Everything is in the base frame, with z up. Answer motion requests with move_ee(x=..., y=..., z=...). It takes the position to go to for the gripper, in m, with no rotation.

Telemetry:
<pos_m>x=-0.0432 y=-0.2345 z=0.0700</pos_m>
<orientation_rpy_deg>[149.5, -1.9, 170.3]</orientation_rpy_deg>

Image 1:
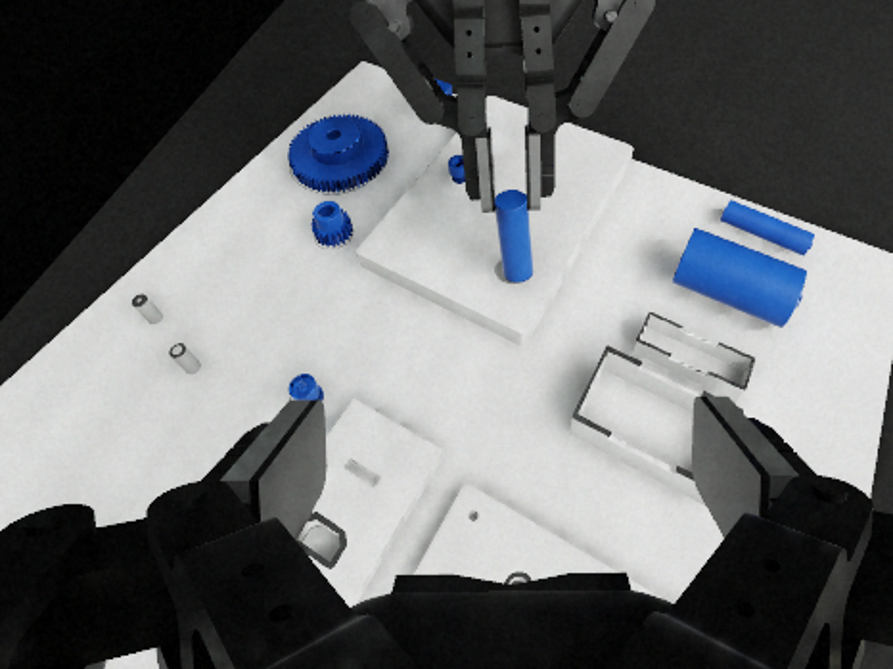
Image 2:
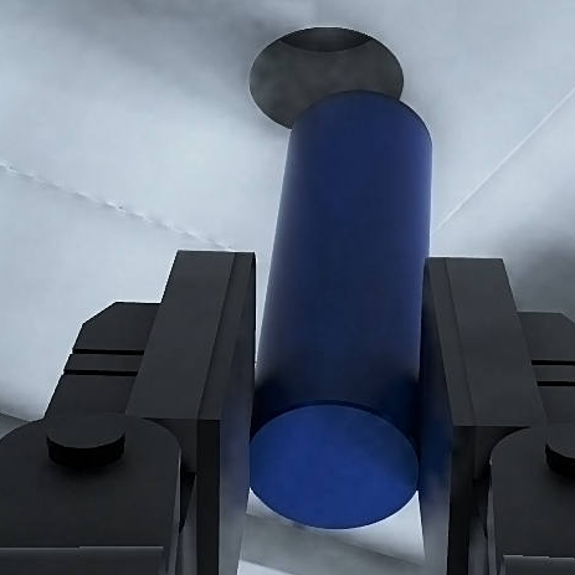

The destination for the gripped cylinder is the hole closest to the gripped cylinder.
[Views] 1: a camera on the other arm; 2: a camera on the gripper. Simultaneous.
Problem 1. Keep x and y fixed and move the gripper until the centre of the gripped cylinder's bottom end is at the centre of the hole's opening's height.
move_ee(x=-0.0432, y=-0.2345, z=0.0651)
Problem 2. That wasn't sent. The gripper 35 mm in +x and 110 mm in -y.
move_ee(x=-0.0082, y=-0.3445, z=0.0700)
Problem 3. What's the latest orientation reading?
[149.5, -1.9, 170.3]
